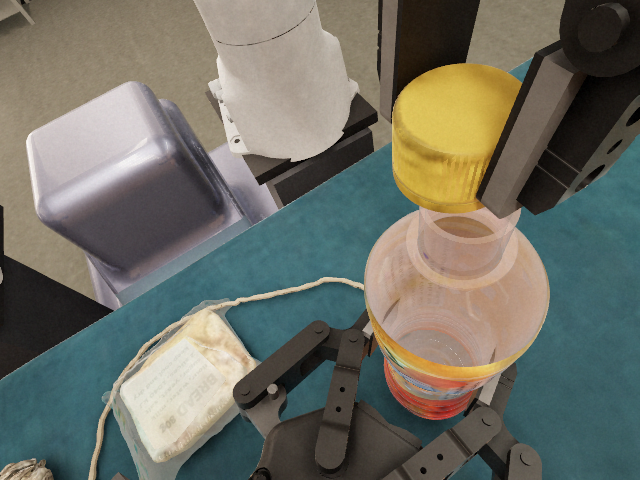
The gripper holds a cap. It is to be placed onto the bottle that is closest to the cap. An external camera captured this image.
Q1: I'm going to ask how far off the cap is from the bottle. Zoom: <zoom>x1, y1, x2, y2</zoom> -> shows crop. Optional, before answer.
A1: <zoom>350, 100, 560, 310</zoom>
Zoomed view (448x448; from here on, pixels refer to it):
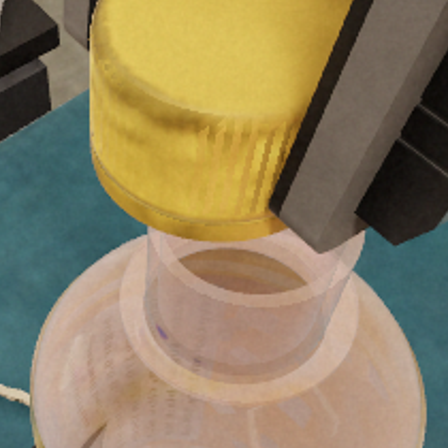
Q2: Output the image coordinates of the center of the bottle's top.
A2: x=253, y=219
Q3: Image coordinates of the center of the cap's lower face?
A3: x=215, y=139
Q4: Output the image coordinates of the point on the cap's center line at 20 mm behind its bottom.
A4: x=236, y=11
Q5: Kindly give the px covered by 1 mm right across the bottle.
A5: 8.6
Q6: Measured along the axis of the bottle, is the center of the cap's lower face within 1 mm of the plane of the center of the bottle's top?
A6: no
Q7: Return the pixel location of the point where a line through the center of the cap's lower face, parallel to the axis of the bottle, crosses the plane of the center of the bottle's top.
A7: x=211, y=169
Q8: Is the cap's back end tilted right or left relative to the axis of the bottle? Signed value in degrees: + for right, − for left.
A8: 0
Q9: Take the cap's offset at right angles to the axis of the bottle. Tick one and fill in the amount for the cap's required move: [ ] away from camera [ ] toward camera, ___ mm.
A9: Toward camera, 7.0 mm
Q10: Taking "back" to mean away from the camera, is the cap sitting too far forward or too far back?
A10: too far back
